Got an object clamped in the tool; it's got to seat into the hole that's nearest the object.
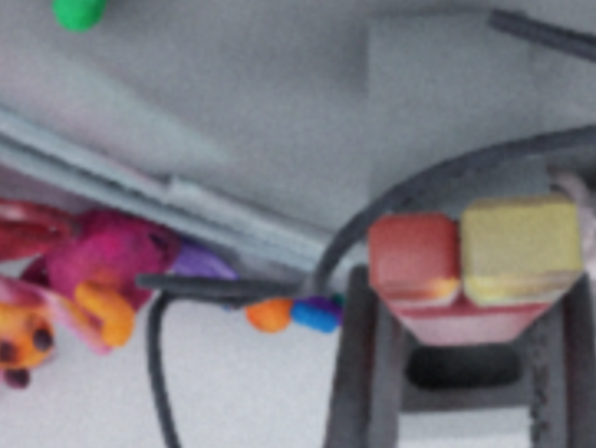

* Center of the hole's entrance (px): (464, 354)
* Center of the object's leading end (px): (468, 316)
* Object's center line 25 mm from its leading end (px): (469, 303)

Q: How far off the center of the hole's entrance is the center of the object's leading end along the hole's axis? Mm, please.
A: Hard to tell from nearly end-on: about 0 to 11 mm. A side view would help.
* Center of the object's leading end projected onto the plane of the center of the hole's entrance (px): (468, 320)
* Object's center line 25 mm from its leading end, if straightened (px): (470, 270)
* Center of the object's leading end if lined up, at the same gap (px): (464, 351)

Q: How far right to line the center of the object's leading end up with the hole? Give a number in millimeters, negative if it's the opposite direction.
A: 0

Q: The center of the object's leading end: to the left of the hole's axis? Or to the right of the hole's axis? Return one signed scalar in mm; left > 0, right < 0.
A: 0

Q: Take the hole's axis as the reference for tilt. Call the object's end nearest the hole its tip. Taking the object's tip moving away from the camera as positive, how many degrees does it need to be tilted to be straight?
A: -12°

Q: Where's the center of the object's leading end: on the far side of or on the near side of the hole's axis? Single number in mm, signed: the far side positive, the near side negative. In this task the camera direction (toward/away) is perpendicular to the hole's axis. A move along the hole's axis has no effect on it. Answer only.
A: 7

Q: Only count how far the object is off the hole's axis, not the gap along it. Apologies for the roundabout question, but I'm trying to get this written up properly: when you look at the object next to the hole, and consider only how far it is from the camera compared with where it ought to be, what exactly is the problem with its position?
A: It's too far from the camera
